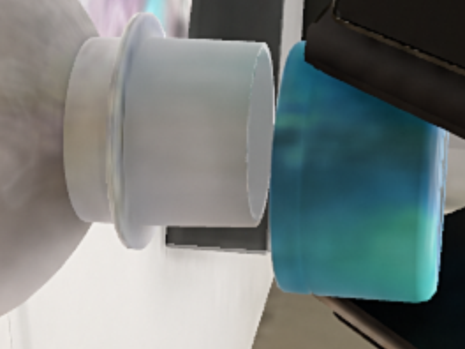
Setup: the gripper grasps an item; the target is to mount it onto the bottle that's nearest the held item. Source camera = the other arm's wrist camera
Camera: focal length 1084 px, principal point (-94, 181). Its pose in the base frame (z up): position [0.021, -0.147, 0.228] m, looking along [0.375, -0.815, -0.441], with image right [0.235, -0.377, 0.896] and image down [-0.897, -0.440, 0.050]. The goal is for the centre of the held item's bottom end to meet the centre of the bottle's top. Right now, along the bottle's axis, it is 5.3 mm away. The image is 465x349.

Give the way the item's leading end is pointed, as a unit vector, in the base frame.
[0.02, -0.02, -1.00]
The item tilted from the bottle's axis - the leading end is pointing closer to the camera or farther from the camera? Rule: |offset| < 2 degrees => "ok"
ok
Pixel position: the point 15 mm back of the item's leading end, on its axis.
(424, 173)
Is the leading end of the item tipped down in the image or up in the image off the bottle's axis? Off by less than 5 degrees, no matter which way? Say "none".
none
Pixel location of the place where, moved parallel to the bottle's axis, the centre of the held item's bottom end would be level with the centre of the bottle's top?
(246, 165)
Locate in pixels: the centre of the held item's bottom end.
(290, 167)
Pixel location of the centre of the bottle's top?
(260, 135)
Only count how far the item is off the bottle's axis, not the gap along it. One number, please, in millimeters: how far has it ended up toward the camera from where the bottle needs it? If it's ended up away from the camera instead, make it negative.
+10.9 mm
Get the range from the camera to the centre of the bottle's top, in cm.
15.4 cm
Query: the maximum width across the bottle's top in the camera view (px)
187 px
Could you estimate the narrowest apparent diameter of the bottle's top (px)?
28 px
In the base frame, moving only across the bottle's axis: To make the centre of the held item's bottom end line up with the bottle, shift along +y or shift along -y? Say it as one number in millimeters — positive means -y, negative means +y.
7.8
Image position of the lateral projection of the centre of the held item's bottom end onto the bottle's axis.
(302, 136)
